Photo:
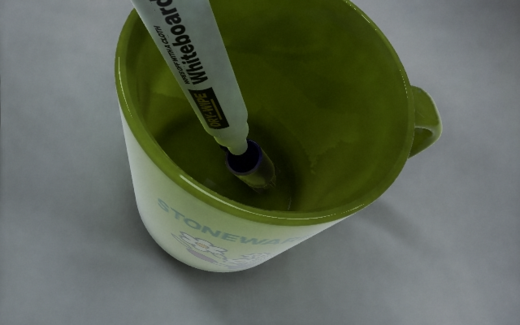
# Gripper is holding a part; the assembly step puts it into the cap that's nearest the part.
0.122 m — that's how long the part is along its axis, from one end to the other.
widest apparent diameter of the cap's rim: 33 px
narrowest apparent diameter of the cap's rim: 30 px
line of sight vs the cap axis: 25 deg
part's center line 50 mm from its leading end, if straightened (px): (185, 99)
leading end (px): (242, 155)
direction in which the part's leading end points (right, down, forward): [0.15, 0.41, 0.90]
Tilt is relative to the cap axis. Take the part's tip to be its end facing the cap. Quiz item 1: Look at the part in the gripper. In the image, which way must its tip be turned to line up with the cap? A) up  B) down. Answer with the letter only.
A
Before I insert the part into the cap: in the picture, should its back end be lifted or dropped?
Dropped
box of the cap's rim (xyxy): [227, 141, 259, 172]
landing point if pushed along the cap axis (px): (243, 156)
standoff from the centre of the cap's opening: 2 mm
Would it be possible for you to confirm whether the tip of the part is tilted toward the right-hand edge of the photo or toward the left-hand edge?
It is tilted toward the left-hand edge.
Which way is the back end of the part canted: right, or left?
It's canted right.
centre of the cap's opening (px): (243, 156)
